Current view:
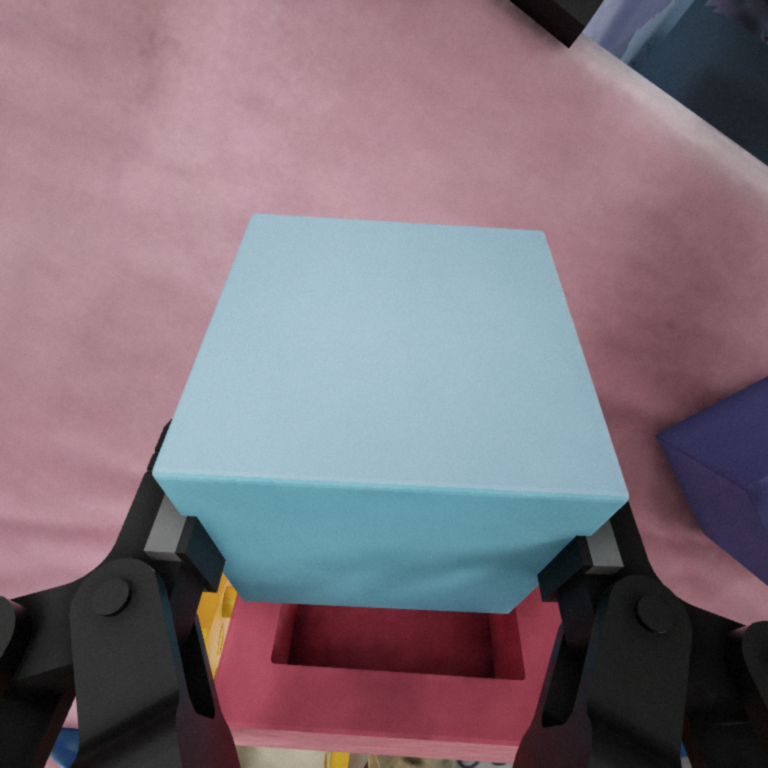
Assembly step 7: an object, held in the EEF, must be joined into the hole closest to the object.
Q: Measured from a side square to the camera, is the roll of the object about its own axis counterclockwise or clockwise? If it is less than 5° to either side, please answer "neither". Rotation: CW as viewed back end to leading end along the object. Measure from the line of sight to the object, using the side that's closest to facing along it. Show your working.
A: Across its leading end, its midline runs from [267, 481] to [494, 492]
Square to the camera, that would run from [268, 476] to [495, 497]
So it's rolled about 3° counterclockwise
So: neither
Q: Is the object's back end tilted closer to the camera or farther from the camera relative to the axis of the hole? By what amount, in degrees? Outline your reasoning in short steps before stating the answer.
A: Leading end at [381, 486]
50 mm back along its center line: [390, 386]
If it were straight, that would be at [391, 372]
The difference has a component of 14.0 px closer to the camera
At about 3.09 px/mm, that's 14.0 / 3.09 = 4.5 mm
Its back end leans asin(4.5 / 50) = 5° that way, so its leading end points farther from the camera
So: Closer, 5°
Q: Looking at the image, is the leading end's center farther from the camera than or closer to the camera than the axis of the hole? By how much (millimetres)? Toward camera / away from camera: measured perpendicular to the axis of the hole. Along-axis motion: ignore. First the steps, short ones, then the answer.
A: Leading end at [381, 486], hole at [400, 549]
Gap along the axis ≈ 27.1 mm
Pushed straight in, it lands at [377, 528]
Its miss has a component of 17.6 px farther from the camera
Scale that way ≈ 2.73 px/mm
Offset = 17.6 / 2.73 = 6.4 mm
So: Farther, 6.4 mm
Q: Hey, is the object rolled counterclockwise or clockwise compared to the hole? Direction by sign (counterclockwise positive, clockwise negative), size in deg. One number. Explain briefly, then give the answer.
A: Across its leading end, its midline runs from [267, 481] to [494, 492]
Matched to the hole, that would run from [267, 479] to [494, 494]
So it's rolled about 1° counterclockwise
So: 1
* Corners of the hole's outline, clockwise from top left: [310, 454], [495, 467], [526, 680], [269, 663]
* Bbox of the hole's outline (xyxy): [269, 454, 526, 680]
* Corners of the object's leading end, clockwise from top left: [285, 392], [483, 402], [510, 615], [241, 602]
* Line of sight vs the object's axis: 26°
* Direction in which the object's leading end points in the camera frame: [-0.05, 0.63, 0.78]
